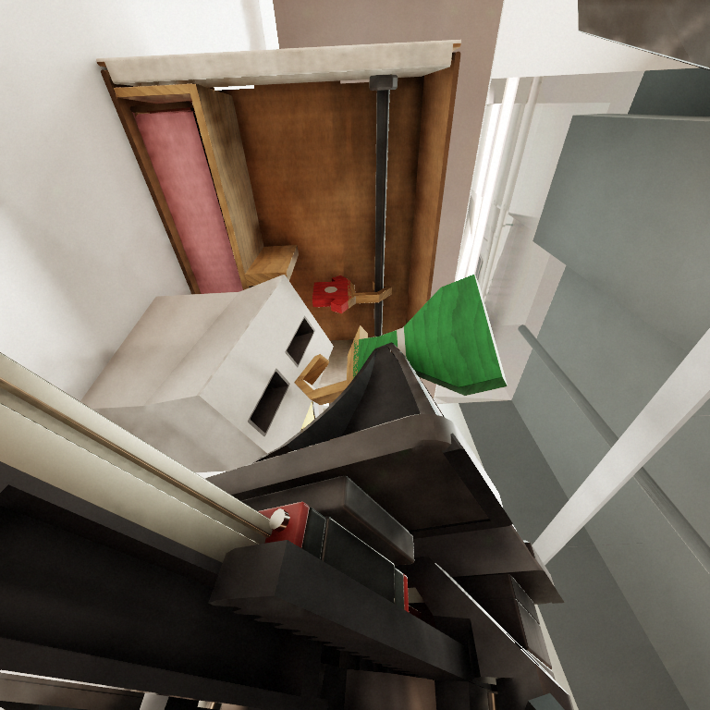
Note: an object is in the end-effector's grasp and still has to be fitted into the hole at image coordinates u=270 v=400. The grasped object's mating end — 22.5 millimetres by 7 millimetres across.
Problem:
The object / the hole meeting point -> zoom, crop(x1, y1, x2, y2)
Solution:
crop(220, 200, 520, 500)
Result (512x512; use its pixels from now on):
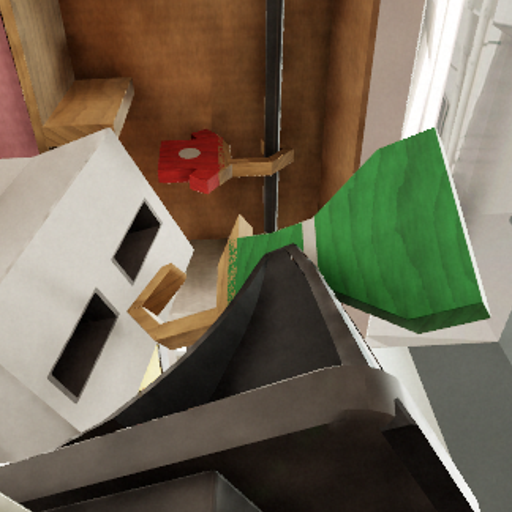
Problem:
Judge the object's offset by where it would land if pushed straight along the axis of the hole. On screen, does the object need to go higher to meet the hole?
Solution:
No
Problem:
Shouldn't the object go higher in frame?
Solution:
No
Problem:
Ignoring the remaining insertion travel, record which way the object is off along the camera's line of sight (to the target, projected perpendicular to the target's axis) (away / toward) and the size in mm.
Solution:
Away, 16.1 mm
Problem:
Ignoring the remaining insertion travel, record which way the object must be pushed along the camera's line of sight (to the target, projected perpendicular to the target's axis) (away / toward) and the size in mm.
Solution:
Toward, 16.1 mm
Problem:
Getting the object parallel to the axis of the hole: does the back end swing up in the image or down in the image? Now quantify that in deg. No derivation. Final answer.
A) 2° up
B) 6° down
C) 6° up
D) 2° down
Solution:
B
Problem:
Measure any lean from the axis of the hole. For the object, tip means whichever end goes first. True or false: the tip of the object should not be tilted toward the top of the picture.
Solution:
False
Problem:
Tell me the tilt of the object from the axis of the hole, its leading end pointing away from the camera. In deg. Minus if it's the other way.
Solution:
1
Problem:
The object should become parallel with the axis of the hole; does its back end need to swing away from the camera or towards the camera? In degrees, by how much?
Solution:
away, 1°
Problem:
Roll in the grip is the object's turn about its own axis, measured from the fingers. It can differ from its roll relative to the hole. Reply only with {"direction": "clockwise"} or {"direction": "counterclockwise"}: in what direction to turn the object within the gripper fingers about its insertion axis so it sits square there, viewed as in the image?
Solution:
{"direction": "clockwise"}
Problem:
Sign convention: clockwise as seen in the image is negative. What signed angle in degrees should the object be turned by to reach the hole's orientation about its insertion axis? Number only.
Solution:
-15
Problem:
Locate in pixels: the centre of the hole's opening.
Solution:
(86, 342)
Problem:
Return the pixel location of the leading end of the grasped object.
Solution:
(134, 316)
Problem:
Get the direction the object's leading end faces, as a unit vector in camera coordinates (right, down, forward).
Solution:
[-0.84, 0.29, 0.47]
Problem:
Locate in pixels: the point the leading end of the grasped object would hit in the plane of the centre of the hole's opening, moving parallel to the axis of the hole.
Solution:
(126, 317)
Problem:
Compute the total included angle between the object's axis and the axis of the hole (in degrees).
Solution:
6°
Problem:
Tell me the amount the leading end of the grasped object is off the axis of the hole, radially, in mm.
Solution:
16.8 mm
